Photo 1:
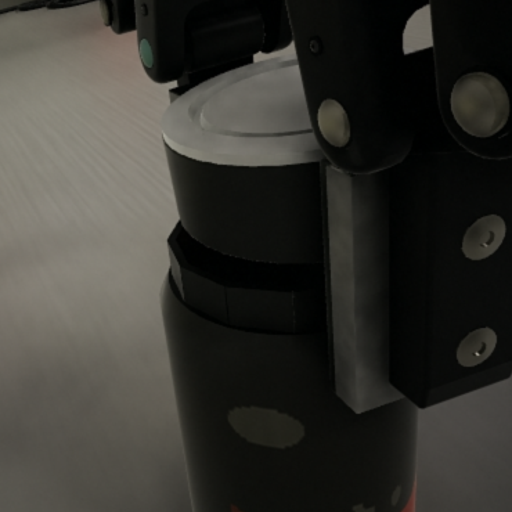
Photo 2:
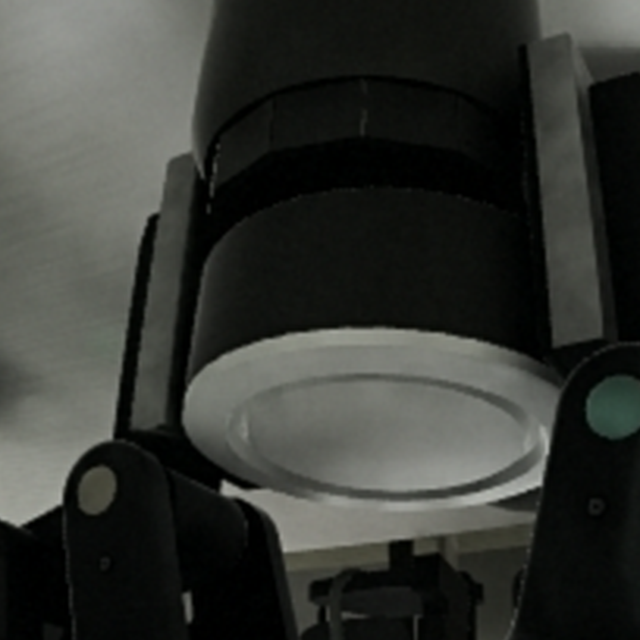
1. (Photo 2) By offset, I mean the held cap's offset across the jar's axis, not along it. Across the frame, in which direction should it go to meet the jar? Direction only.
left

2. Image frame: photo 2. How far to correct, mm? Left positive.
2.5 mm

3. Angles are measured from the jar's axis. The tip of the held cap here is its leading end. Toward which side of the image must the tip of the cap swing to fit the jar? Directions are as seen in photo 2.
Left

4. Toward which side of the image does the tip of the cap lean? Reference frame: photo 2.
Right

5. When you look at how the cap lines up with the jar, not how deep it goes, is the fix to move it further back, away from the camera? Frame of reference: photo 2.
No

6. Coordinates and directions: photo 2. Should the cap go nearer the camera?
Yes

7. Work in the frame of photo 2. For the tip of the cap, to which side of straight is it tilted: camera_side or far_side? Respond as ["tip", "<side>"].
["tip", "far_side"]

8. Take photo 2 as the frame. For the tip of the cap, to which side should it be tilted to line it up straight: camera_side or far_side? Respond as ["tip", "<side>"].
["tip", "camera_side"]

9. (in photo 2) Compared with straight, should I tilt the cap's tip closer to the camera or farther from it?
Closer to the camera.
